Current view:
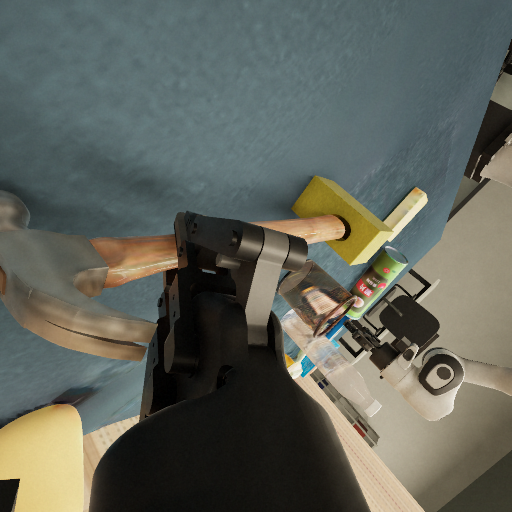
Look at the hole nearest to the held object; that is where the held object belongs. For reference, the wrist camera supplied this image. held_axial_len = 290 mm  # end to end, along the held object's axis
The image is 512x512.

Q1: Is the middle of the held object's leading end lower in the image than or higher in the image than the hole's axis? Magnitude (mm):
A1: Higher, 0.8 mm

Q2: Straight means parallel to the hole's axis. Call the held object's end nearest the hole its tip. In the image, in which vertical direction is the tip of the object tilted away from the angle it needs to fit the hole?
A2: Up

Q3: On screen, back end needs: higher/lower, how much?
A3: Higher, 6°

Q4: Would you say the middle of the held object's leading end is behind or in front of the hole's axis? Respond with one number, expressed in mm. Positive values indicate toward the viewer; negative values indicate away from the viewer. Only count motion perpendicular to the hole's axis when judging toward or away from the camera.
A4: -0.9

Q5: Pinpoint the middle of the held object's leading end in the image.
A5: (333, 226)

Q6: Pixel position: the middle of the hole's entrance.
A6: (337, 227)

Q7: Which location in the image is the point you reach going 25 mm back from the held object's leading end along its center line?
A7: (322, 228)

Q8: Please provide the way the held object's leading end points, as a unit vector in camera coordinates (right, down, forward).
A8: [0.62, -0.14, 0.77]

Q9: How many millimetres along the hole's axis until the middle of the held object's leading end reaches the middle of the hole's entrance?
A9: Unclear at this size: about 0 to 23 mm. A closer look would settle it.

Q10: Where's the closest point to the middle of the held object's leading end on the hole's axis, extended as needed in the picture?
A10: (334, 227)

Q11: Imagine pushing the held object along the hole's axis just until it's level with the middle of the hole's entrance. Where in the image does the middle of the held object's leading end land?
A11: (336, 226)
